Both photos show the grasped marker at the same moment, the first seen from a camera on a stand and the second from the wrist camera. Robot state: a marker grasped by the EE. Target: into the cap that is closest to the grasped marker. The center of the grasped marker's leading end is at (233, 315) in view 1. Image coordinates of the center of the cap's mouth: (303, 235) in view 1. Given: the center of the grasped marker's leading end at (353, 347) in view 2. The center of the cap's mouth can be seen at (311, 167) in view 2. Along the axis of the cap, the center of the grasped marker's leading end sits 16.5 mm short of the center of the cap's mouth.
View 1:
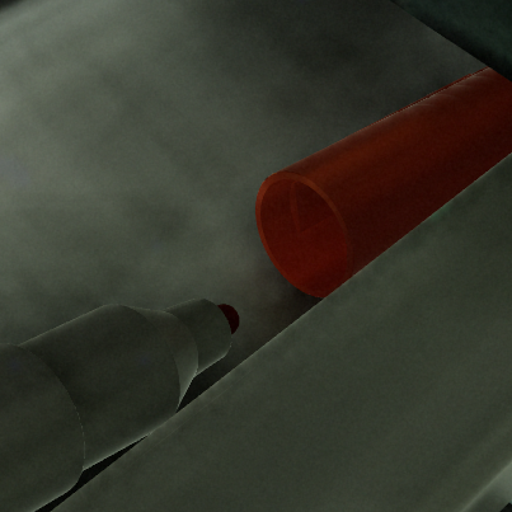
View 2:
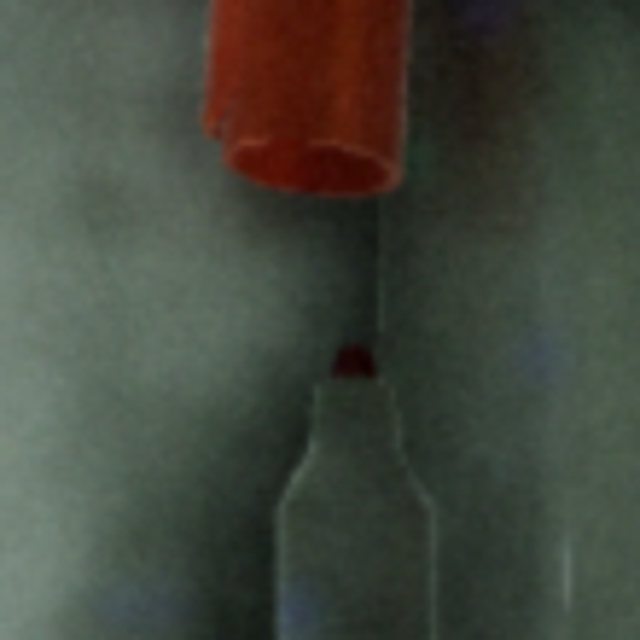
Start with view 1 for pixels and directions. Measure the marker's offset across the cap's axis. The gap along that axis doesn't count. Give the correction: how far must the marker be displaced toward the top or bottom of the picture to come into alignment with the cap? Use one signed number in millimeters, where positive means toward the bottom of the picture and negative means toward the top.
-4.0 mm
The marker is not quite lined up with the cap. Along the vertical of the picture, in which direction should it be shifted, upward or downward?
Upward
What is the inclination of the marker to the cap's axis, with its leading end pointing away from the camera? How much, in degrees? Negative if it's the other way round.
7.9
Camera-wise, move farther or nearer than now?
Farther
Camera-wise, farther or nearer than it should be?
Nearer
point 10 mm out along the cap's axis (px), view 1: (242, 269)
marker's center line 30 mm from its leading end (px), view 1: (28, 418)
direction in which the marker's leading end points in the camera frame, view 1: [0.61, -0.36, 0.70]
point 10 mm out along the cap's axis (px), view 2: (303, 268)
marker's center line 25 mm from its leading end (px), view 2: (356, 611)
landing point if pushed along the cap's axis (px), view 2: (367, 180)
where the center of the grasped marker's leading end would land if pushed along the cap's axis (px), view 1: (335, 256)
